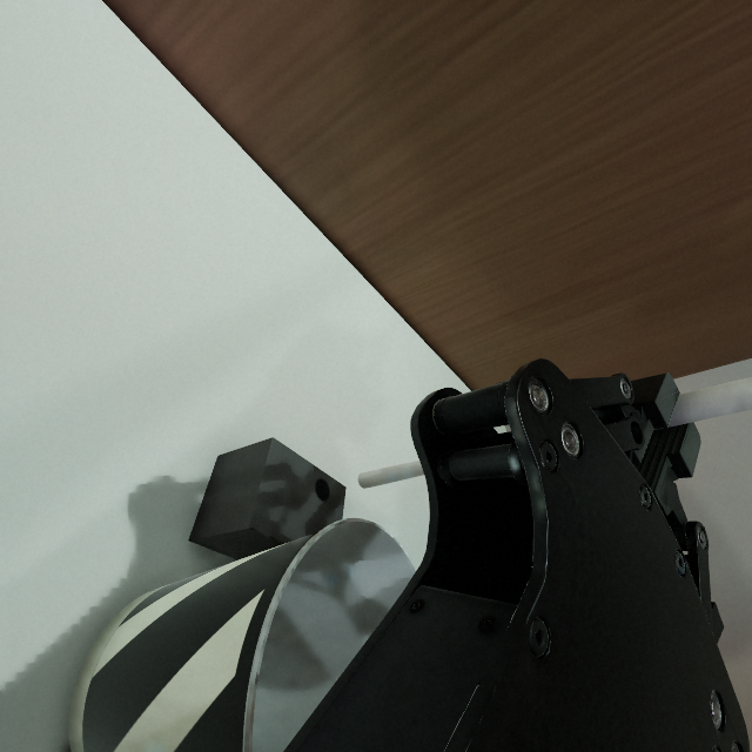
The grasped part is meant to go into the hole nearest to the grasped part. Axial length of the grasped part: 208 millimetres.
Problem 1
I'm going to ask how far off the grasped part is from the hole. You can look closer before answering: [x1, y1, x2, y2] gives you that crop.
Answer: [290, 430, 430, 570]
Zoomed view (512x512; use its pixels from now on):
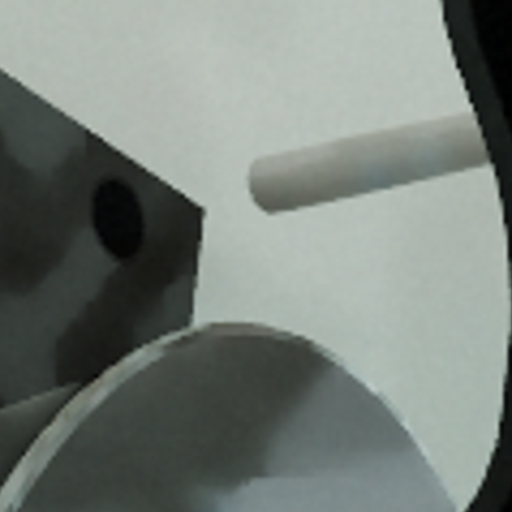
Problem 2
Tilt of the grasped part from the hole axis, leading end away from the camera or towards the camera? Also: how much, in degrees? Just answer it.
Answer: Away, 15 degrees
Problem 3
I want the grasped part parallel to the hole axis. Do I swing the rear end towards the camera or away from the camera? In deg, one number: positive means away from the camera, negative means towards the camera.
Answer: 15
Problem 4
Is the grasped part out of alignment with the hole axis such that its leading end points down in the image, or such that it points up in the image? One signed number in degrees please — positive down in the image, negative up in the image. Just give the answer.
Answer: 0
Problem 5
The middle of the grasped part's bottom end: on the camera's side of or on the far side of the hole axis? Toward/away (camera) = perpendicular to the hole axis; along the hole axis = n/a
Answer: Far side
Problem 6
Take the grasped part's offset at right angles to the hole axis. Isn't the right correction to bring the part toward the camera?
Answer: Yes
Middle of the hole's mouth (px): (118, 219)
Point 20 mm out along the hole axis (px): (237, 191)
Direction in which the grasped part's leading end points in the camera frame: [-0.68, 0.31, 0.66]
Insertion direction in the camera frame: [-0.84, 0.31, 0.45]
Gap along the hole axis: 2.14 cm
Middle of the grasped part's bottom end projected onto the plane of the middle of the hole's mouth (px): (142, 214)
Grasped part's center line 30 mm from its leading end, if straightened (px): (467, 138)
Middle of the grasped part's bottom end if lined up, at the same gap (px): (246, 189)
